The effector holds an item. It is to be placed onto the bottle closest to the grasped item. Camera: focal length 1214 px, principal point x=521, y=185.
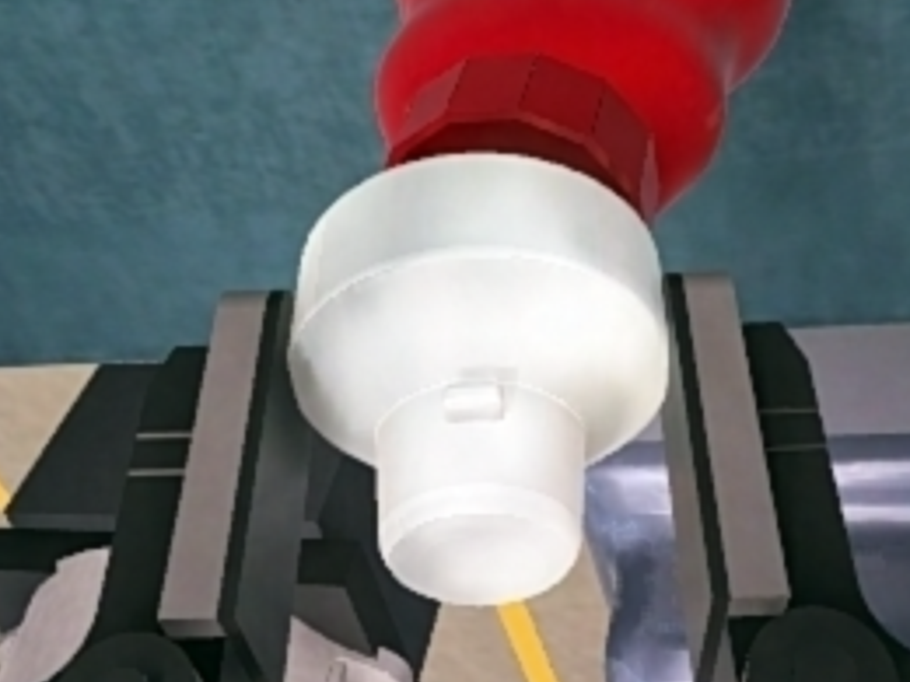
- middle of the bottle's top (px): x=509, y=225
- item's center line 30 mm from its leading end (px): x=480, y=509
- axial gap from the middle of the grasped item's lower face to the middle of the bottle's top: 0.014 m
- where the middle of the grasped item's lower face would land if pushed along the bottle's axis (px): x=505, y=207
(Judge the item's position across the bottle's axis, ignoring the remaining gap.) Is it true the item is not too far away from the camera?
Yes
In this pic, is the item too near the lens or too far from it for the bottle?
Too near
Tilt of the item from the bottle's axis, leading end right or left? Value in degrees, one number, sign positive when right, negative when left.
-14
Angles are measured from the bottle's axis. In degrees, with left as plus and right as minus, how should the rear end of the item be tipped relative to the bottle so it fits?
+14°
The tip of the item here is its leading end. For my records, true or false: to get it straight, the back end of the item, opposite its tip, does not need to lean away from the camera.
True
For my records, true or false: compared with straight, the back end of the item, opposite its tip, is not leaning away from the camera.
False
